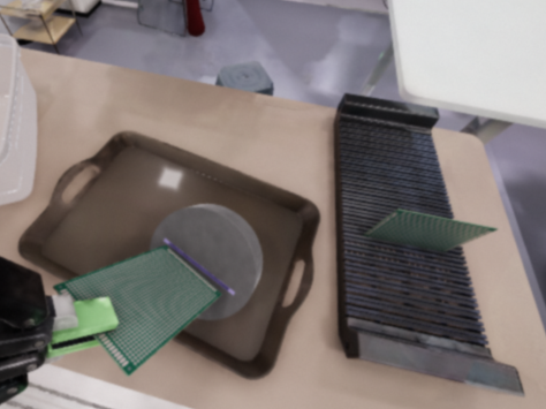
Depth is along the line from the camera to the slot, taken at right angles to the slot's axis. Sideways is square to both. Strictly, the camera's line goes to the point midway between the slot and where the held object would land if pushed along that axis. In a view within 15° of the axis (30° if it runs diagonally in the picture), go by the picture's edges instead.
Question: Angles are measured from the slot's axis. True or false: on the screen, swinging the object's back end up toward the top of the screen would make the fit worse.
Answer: True
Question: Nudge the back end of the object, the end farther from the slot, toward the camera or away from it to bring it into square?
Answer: Toward the camera
